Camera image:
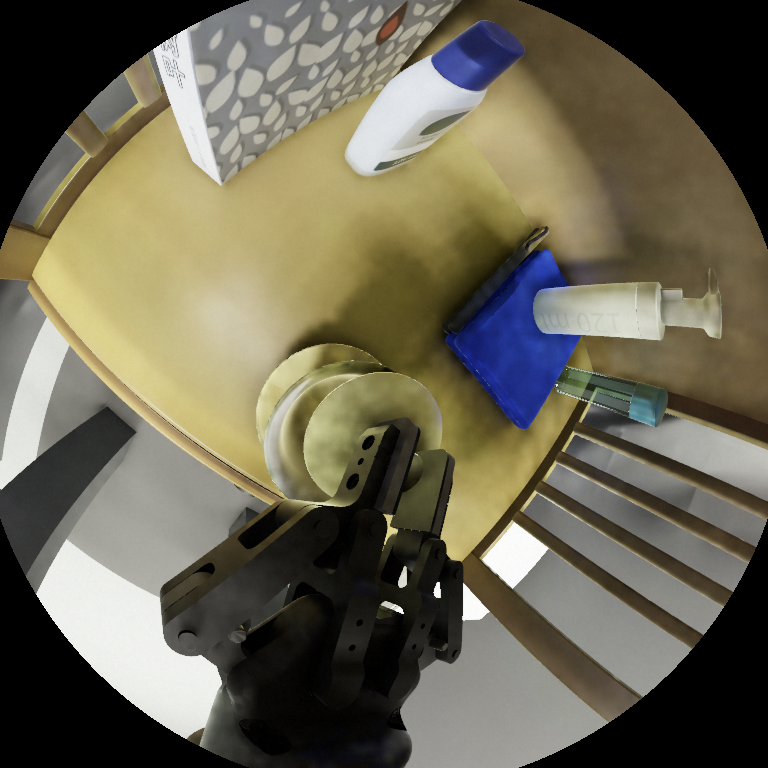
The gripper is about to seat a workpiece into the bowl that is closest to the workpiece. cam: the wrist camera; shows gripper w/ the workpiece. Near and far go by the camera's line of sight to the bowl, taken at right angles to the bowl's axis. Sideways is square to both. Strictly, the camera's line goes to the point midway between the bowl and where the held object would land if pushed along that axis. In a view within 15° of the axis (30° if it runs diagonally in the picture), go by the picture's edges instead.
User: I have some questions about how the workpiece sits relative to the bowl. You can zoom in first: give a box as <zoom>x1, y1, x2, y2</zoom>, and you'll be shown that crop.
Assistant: <zoom>160, 240, 520, 600</zoom>
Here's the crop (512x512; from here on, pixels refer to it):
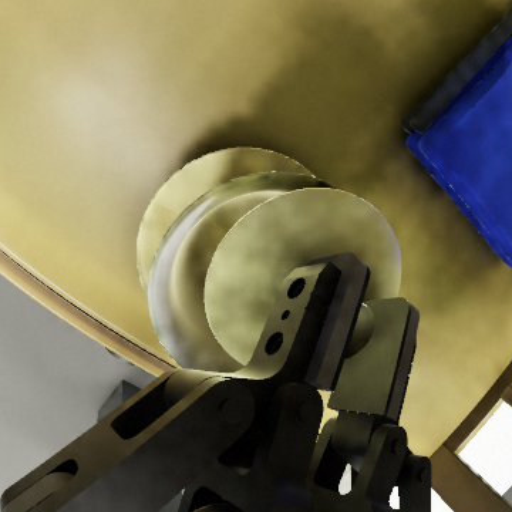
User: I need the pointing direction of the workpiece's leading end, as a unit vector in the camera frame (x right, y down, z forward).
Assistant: [-0.36, -0.25, 0.90]
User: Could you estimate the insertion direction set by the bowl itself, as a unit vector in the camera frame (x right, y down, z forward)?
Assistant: [-0.39, -0.22, 0.90]
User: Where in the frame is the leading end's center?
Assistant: (309, 290)
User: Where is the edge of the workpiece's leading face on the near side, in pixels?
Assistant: (250, 210)
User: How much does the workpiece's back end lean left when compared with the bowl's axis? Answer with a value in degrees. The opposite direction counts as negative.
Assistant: +2
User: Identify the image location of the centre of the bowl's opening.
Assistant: (271, 294)
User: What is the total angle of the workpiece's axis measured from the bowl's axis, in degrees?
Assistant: 2°
